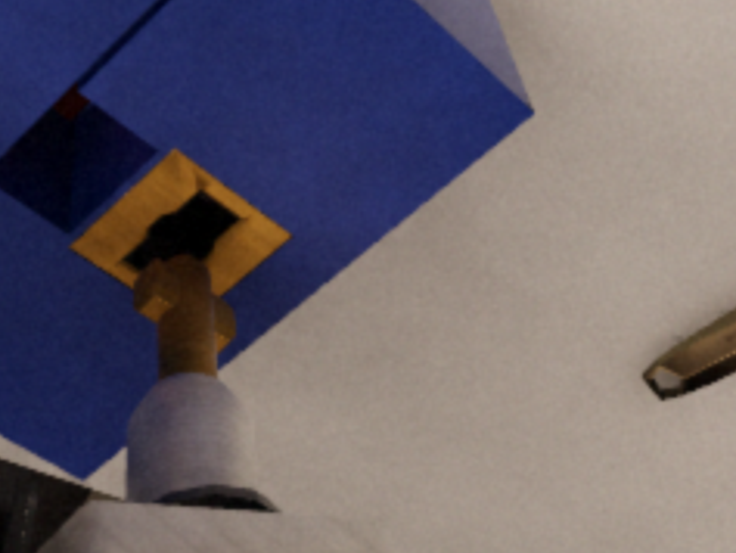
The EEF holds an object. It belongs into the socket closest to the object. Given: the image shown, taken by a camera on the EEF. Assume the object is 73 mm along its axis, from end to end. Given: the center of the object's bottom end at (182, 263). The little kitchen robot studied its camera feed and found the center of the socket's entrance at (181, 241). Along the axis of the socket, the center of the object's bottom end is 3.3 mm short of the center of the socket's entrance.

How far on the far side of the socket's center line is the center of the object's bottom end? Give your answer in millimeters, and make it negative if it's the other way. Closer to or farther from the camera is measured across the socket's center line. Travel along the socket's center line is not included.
+0.5
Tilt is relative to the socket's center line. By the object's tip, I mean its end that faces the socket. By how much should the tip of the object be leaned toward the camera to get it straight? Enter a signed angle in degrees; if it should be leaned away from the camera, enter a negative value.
5.2°
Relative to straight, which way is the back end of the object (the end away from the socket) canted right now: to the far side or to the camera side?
Camera side
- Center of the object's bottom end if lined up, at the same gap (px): (182, 260)
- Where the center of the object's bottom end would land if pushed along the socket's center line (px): (182, 245)
